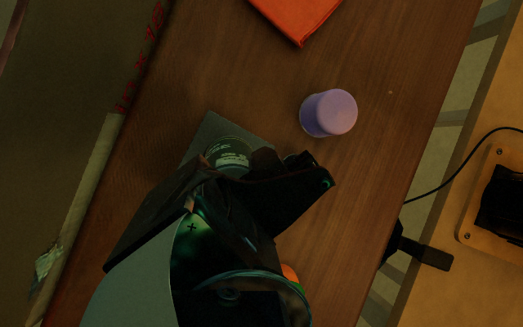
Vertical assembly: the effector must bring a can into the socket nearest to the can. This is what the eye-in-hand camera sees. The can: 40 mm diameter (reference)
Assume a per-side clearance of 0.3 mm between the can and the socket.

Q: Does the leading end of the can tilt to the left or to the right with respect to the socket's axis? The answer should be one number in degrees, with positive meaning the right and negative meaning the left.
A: 5.9

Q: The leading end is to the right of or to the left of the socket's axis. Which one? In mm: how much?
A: Right, 0.8 mm

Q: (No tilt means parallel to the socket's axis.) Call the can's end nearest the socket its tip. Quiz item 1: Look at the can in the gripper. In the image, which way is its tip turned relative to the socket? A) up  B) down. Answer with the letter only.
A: A

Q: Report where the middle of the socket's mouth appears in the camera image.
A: [226, 161]

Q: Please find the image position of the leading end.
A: [230, 160]

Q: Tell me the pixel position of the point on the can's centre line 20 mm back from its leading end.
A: [230, 168]

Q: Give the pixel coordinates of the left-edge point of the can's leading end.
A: [204, 159]

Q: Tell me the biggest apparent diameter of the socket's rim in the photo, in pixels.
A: 47 px

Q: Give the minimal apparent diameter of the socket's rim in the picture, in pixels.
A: 46 px

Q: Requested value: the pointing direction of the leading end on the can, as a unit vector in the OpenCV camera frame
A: [-0.12, -0.31, 0.94]

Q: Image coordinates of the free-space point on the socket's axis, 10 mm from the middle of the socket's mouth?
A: [227, 161]

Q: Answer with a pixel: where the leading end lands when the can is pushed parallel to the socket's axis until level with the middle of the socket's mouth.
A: [227, 158]
